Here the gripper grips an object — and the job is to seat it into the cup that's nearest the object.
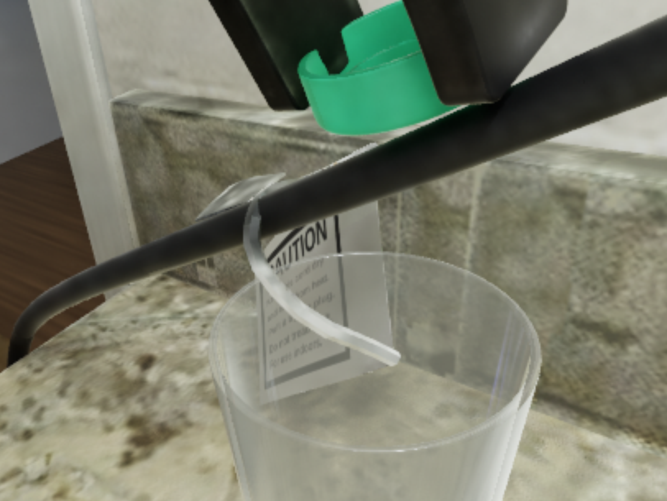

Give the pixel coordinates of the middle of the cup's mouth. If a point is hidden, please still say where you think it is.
(365, 331)

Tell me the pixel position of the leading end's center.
(411, 87)

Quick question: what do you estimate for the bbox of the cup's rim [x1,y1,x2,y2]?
[216, 253, 529, 444]

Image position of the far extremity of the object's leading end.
(408, 55)

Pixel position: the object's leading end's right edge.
(517, 52)

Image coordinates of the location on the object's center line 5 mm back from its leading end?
(402, 56)

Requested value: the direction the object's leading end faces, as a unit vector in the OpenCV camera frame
[0.41, 0.77, 0.50]

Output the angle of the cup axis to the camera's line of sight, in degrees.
52°

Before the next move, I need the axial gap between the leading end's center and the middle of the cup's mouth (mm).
35.2 mm

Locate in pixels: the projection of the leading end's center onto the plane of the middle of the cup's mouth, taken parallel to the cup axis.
(402, 280)

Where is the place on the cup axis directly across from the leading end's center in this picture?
(367, 125)

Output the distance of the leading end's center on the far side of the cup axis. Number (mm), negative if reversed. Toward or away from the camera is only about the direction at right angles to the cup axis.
15.8

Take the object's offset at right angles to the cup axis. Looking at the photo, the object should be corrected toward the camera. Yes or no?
Yes

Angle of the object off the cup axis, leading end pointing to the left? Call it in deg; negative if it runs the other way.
-17

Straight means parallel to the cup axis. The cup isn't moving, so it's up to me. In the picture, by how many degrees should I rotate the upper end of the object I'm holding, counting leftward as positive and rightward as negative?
-17°

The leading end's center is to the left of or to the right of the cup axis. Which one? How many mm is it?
Right, 5.9 mm

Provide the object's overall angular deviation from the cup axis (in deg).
17°
